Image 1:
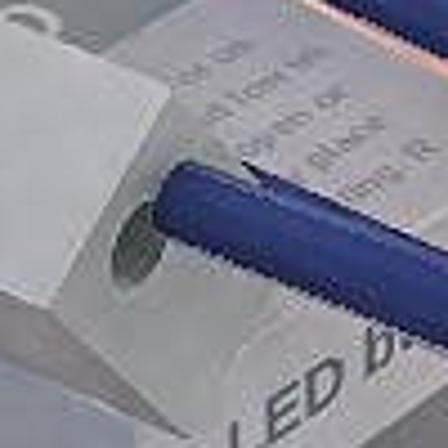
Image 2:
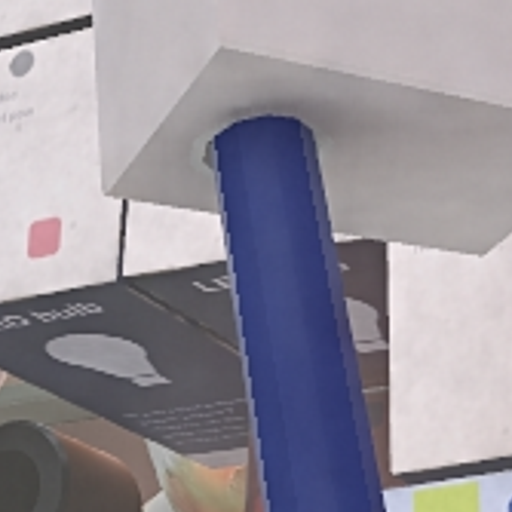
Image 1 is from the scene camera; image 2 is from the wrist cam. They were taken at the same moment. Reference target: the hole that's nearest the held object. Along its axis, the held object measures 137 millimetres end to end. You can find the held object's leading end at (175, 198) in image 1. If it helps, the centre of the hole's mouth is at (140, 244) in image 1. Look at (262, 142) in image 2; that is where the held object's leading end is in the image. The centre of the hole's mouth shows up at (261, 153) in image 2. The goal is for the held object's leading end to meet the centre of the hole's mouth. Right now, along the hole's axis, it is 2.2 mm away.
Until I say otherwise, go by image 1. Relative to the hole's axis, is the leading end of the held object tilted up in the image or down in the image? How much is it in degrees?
Down, 1 degree

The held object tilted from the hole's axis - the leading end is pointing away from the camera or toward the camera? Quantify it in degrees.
Toward, 4 degrees

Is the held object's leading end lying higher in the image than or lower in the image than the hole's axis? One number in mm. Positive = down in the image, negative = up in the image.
-5

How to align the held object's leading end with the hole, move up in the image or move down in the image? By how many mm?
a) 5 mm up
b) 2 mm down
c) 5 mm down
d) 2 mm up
c

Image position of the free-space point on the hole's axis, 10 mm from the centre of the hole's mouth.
(225, 281)

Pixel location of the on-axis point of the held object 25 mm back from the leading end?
(402, 287)

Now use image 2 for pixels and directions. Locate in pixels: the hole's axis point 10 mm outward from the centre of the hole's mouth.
(271, 266)

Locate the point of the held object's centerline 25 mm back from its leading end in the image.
(313, 446)

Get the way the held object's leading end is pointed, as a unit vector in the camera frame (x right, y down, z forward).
[-0.17, -0.93, 0.33]

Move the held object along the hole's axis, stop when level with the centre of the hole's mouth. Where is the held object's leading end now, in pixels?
(259, 117)

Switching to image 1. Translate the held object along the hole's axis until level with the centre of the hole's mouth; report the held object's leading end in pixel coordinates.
(156, 190)
